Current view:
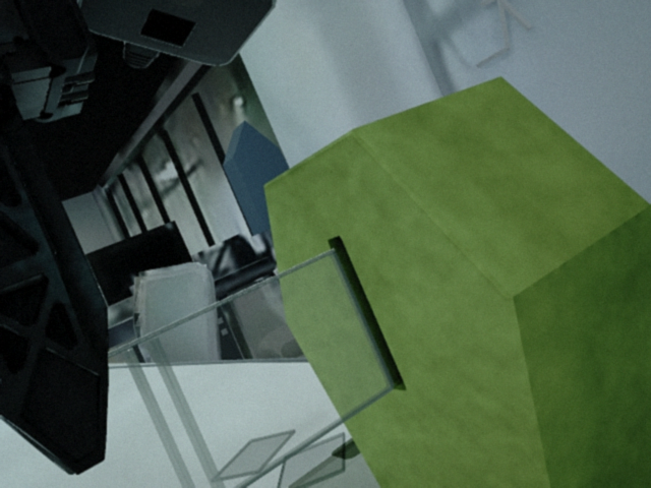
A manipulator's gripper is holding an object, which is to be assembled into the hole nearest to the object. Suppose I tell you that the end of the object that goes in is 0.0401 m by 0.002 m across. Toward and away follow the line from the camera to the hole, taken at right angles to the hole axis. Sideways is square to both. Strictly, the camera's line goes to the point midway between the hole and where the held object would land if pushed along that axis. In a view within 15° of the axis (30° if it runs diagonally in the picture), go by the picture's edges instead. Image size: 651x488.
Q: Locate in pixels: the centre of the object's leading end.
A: [363, 318]
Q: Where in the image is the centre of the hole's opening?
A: [366, 314]
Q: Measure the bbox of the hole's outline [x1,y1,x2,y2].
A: [326, 235, 407, 390]
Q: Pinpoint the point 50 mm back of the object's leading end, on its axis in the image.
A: [193, 413]
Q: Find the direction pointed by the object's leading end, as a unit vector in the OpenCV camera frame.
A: [0.78, -0.35, 0.52]
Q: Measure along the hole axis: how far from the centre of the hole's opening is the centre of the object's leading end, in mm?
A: 3.0 mm
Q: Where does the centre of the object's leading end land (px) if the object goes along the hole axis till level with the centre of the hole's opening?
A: [371, 313]
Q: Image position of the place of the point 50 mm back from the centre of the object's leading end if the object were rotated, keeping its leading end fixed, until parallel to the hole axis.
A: [194, 416]
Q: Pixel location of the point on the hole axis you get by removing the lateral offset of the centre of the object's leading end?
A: [358, 319]
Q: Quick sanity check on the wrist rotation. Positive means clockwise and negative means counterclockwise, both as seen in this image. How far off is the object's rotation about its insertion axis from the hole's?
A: -2°
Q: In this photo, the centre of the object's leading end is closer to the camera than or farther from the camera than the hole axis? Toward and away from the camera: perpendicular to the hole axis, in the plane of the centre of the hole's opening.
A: closer
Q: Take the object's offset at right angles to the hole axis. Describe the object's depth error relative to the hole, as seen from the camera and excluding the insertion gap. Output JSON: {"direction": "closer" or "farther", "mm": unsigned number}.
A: {"direction": "closer", "mm": 2.4}
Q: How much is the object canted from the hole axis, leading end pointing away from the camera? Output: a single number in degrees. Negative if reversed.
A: +1
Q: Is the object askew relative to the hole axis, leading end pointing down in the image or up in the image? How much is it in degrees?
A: down, 1°
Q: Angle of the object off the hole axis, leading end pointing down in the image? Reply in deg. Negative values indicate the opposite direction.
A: +1
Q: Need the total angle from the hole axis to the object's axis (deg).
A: 1°
